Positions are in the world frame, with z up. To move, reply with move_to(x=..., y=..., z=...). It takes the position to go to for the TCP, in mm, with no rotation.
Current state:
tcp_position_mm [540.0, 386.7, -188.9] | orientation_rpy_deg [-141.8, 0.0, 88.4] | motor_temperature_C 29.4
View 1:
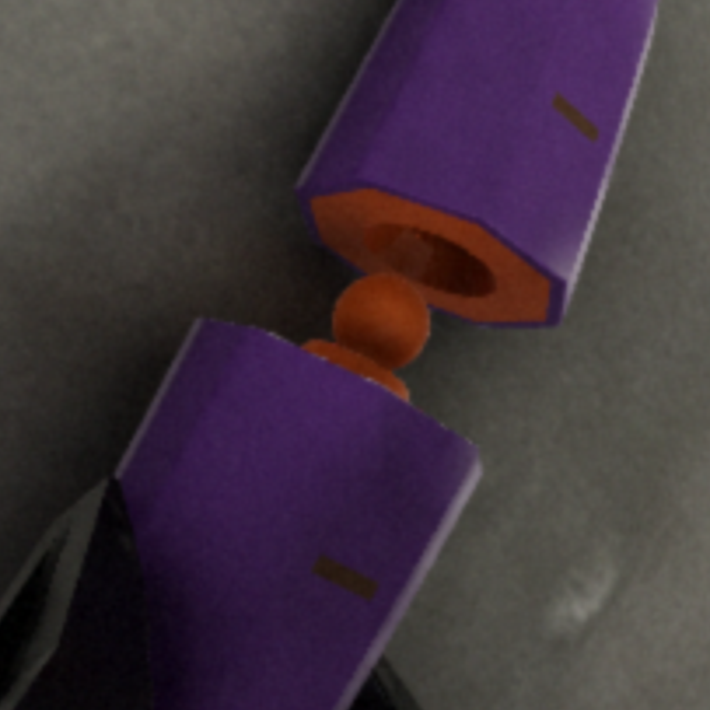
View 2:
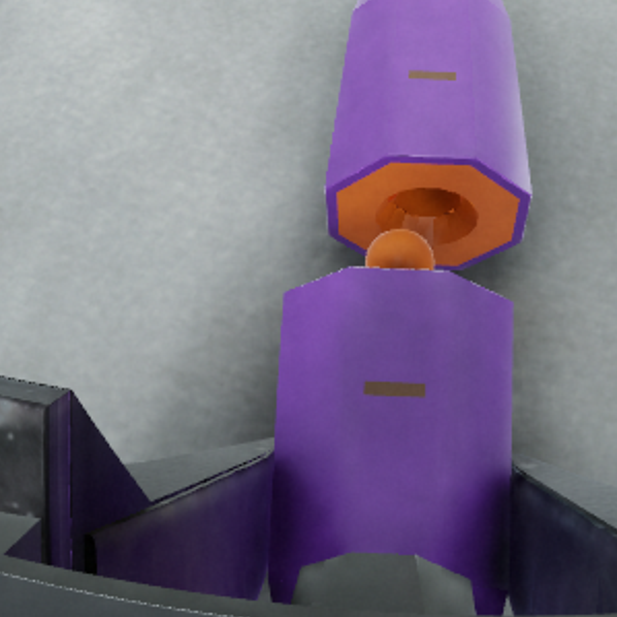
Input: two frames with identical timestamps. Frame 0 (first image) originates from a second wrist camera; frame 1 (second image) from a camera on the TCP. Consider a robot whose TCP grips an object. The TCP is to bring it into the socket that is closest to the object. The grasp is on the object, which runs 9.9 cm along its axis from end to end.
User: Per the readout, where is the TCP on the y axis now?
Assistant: 386.7
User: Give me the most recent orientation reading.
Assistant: [-141.8, 0.0, 88.4]
